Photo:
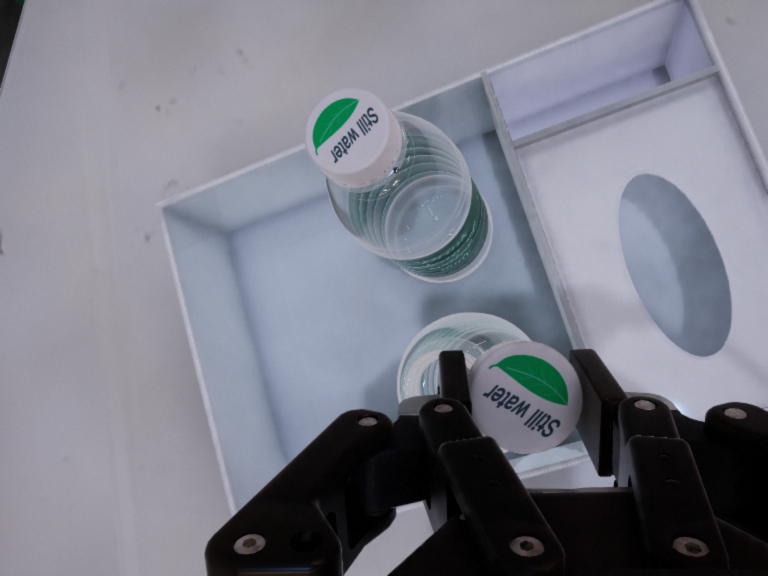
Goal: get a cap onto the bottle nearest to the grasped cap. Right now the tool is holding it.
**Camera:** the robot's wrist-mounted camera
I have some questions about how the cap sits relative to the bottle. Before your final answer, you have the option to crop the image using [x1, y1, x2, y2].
[350, 186, 740, 576]
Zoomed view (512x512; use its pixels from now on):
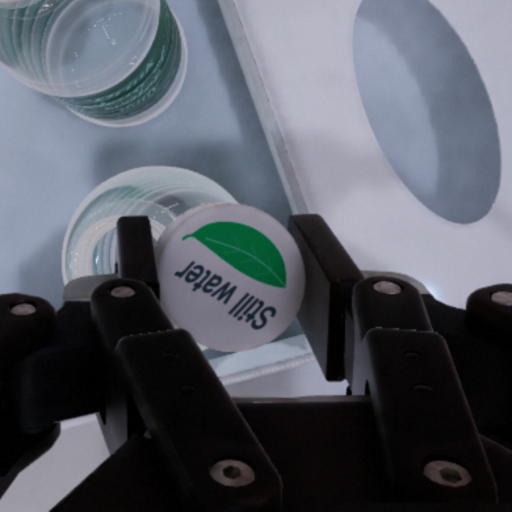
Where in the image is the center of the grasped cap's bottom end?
[220, 273]
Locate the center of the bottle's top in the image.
[120, 266]
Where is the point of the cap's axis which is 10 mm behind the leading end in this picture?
[227, 276]
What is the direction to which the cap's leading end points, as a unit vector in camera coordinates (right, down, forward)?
[0.04, 0.11, 0.99]
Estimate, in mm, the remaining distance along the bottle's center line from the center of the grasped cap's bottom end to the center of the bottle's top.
Can't tell exactly from nearly end-on: about 1 to 25 mm. A look from the side would settle it.
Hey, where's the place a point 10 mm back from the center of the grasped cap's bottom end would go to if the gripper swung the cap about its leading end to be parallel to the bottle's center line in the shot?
[218, 275]
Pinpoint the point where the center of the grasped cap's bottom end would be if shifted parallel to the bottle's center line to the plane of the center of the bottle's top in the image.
[222, 272]
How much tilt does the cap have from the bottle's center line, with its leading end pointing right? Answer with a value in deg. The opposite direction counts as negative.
-12
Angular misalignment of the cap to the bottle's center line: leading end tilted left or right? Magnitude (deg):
12 degrees left
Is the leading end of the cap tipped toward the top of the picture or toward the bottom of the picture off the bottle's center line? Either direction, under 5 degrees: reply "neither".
neither
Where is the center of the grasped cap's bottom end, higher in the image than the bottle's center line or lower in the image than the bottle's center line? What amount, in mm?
1 mm lower
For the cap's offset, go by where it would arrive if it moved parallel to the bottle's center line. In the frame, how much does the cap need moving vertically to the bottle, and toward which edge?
1 mm, toward the top edge
